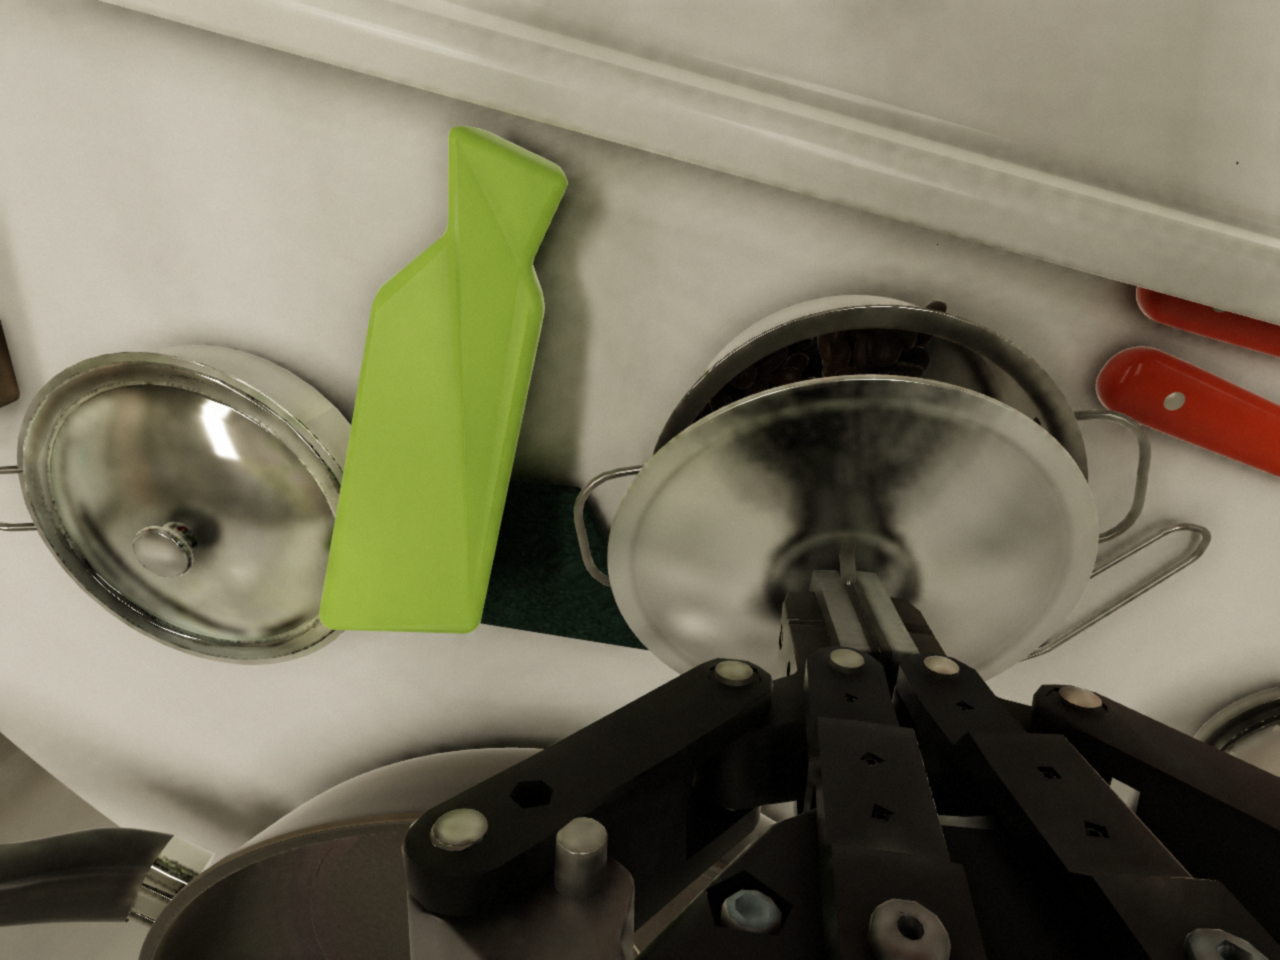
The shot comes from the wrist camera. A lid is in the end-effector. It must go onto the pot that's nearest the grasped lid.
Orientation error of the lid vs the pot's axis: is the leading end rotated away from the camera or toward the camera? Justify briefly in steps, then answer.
Leading end at (839, 572)
10 mm back along its center line: (844, 607)
If it were straight, that would be at (845, 600)
The difference has a component of 7.7 px away from the camera
At about 3.98 px/mm, that's 7.7 / 3.98 = 1.9 mm
Its rear end leans asin(1.9 / 10) = 11° that way, so its leading end points toward the camera
Final answer: Toward
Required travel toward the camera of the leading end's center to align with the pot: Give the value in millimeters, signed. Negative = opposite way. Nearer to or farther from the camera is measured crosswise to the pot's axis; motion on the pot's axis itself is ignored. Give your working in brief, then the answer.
Leading end at (839, 572), pot at (857, 516)
Gap along the axis ≈ 18.3 mm
Pushed straight on, it lands at (829, 528)
Its miss has a component of 5.2 px away from the camera
Scale that way ≈ 3.65 px/mm
Offset = 5.2 / 3.65 = 1.4 mm
Final answer: 1.4
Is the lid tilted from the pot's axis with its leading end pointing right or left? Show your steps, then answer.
Leading end at (839, 572)
10 mm back along its center line: (844, 607)
If it were straight, that would be at (845, 600)
The difference has a component of 2.6 px left
At about 5.01 px/mm, that's 2.6 / 5.01 = 0.5 mm
Its rear end leans asin(0.5 / 10) = 3° that way, so its leading end points right
Final answer: Right
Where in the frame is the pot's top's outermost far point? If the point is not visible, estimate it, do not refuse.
(895, 677)
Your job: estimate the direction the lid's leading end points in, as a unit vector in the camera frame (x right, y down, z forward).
[0.09, -0.63, 0.77]
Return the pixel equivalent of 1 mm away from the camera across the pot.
3.7
